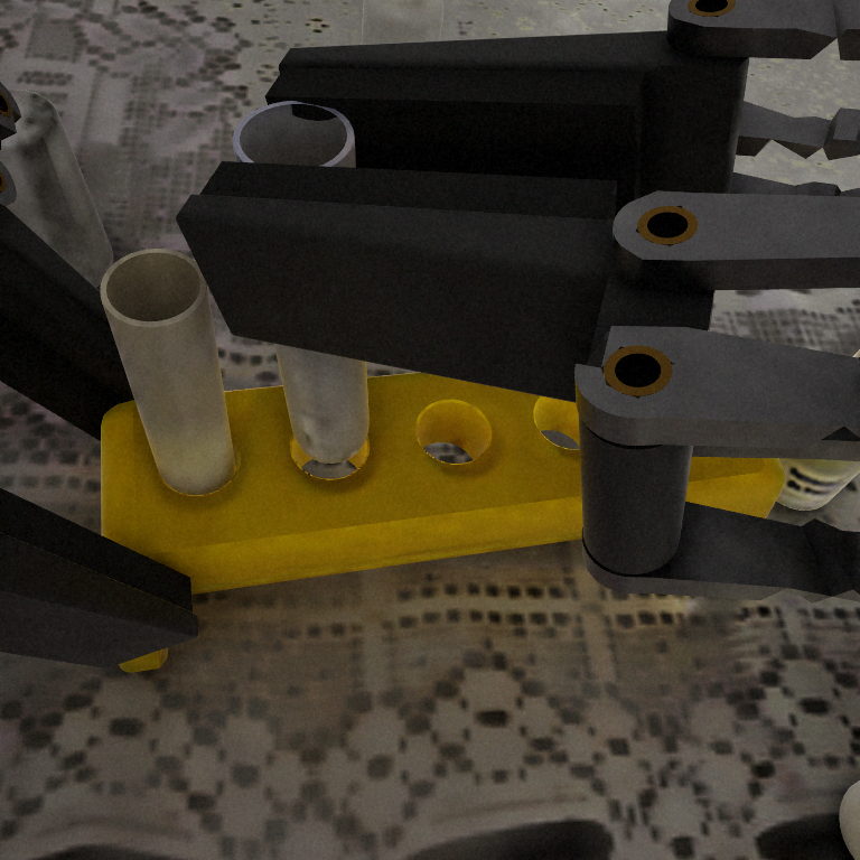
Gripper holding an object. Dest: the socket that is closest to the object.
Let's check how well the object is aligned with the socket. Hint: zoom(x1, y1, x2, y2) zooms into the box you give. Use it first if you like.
zoom(220, 300, 440, 520)
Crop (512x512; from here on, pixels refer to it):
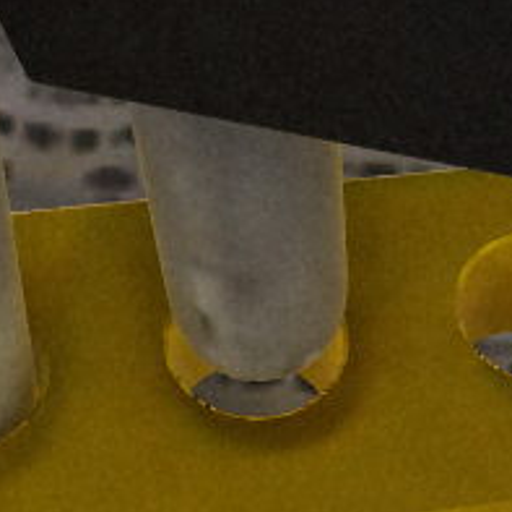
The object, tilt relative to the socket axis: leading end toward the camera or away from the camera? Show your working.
If it were straight, the object would be seen about 32° from end-on
It's seen about 34° from end-on
Its rear end leans 34 - 32 = 2° away from the camera, so its leading end points toward the camera
So: Toward
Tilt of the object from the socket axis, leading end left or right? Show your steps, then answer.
Leading end at (263, 328)
20 mm back along its center line: (245, 192)
If it were straight, that would be at (267, 200)
The difference has a component of 22.3 px left
At about 12.14 px/mm, that's 22.3 / 12.14 = 1.8 mm
Its rear end leans asin(1.8 / 20) = 5° that way, so its leading end points right
So: Right
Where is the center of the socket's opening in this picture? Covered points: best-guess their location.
(256, 338)
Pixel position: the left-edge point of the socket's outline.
(168, 335)
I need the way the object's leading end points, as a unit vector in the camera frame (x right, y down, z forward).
[-0.02, 0.57, 0.82]
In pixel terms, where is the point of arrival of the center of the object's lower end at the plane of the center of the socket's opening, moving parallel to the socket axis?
(263, 336)
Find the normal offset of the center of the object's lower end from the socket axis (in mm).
0.6 mm
